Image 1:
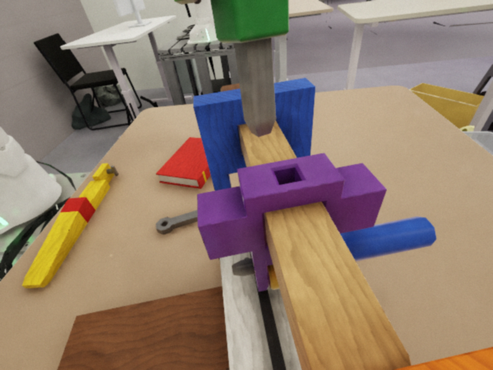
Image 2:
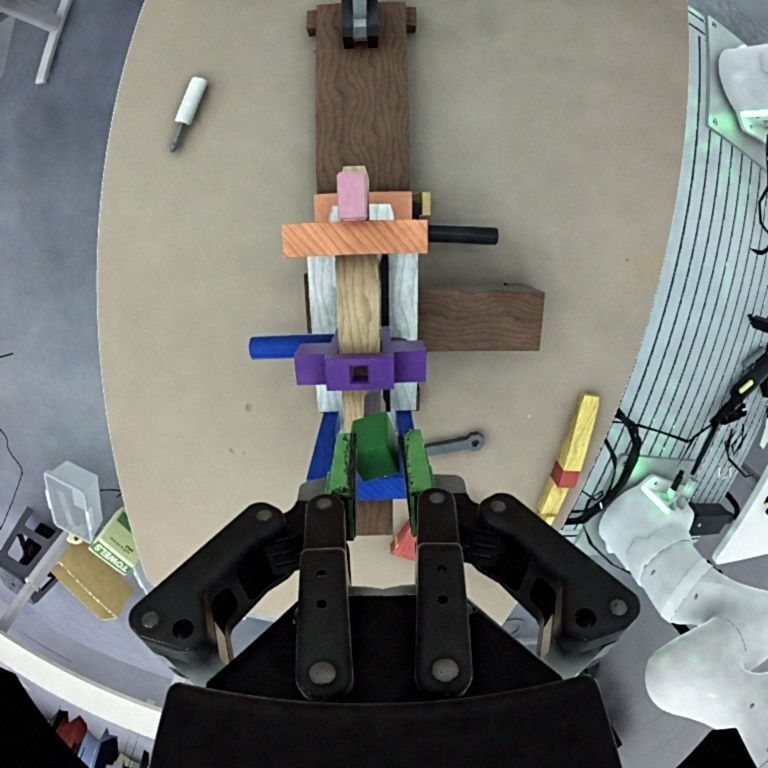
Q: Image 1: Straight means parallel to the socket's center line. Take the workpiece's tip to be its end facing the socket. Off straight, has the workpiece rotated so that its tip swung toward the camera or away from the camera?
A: Toward the camera
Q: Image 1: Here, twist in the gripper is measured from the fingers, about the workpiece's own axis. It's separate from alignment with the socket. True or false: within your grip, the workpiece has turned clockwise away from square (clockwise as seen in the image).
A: False
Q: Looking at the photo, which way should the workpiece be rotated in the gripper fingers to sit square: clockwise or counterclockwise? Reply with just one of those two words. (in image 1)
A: clockwise
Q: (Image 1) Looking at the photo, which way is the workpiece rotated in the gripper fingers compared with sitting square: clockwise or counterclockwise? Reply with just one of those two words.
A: counterclockwise
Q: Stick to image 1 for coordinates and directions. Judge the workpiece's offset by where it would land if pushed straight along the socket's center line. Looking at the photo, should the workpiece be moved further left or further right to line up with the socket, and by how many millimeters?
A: Further right, 8.8 mm
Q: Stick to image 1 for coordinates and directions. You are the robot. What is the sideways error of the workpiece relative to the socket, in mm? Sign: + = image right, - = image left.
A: -8.8 mm
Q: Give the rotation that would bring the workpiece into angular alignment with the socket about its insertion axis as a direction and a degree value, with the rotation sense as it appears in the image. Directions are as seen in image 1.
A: clockwise 19 deg
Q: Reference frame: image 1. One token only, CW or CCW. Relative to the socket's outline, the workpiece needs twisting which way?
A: CW
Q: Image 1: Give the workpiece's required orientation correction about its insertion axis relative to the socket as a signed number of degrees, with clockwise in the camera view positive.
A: 19°
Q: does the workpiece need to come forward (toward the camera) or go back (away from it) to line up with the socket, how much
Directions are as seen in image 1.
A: forward, 2.7 mm
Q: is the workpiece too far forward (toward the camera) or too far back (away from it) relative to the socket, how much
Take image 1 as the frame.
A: too far back, 2.7 mm
